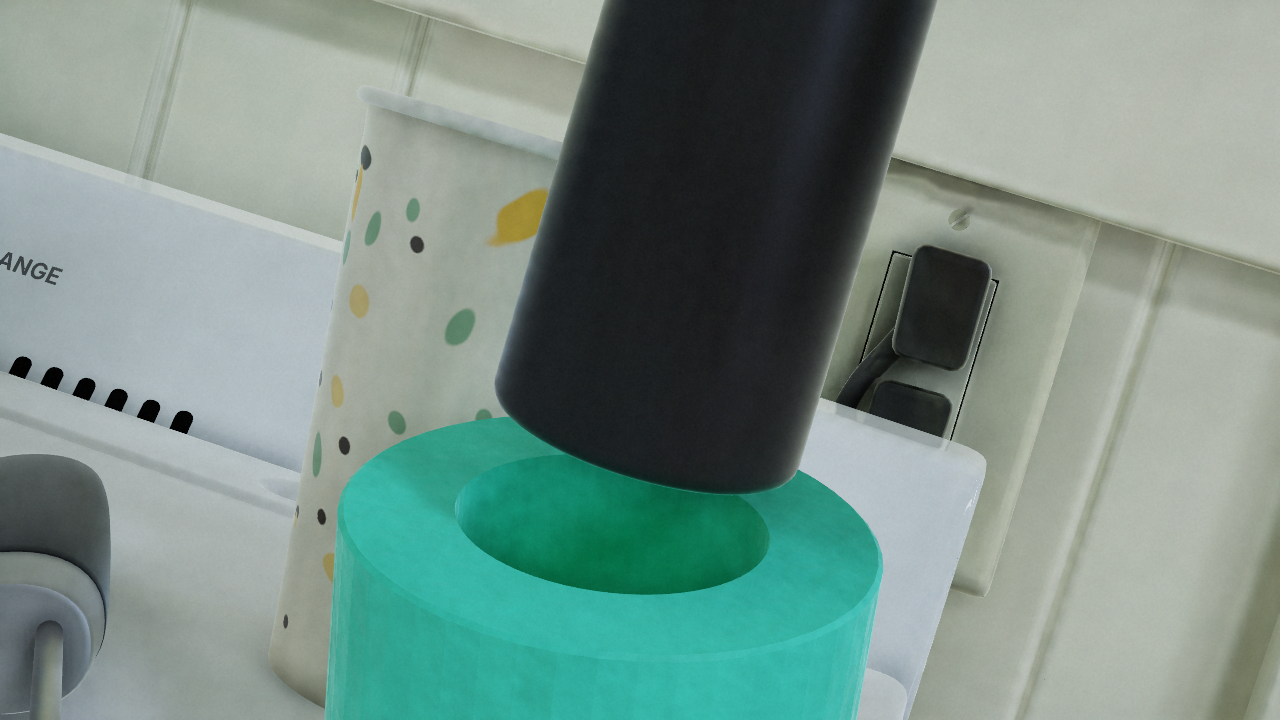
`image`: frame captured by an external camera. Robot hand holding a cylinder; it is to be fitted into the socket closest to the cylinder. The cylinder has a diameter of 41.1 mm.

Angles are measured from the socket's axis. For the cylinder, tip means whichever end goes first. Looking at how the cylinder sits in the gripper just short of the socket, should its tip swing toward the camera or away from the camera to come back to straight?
Its tip should swing 5.2° away from the camera.
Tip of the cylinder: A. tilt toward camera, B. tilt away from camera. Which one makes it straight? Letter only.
B
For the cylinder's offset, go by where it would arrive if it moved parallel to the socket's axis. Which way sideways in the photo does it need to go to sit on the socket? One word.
left
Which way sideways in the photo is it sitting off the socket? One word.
right
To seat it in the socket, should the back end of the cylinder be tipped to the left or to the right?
left
